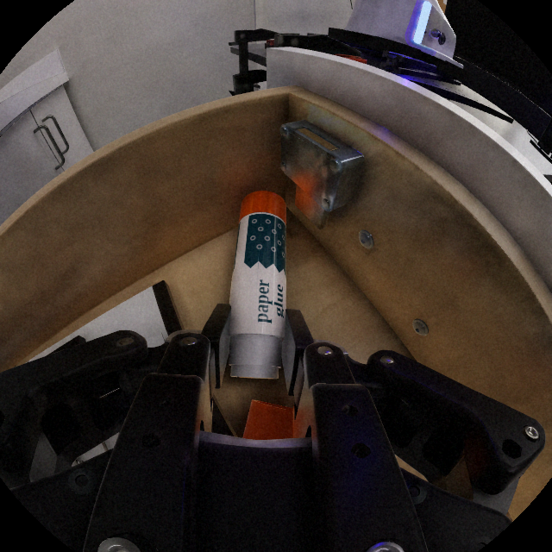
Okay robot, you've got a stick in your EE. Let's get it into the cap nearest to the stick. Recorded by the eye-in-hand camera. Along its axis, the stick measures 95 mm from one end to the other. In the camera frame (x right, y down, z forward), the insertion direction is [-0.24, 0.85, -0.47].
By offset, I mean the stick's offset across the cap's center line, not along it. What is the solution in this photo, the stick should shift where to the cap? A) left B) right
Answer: B
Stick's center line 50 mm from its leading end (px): (259, 274)
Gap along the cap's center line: 10 mm
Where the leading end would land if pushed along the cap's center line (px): (248, 398)
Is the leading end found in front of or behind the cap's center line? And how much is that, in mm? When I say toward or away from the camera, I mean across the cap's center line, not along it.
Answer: Unclear from this view: probably between 2 mm in front and 19 mm behind. A closer look or another angle would help.
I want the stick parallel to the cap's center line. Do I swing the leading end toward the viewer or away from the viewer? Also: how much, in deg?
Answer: Toward, 3°
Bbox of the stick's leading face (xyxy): [230, 376, 278, 378]
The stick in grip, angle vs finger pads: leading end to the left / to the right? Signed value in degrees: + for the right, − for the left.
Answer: +1
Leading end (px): (254, 377)
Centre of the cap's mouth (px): (283, 407)
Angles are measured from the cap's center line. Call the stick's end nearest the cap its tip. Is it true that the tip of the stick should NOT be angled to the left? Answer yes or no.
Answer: no
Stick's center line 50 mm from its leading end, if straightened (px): (281, 279)
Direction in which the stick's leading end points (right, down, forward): [-0.02, 0.90, -0.44]
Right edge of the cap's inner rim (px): (311, 412)
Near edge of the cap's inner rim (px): (285, 409)
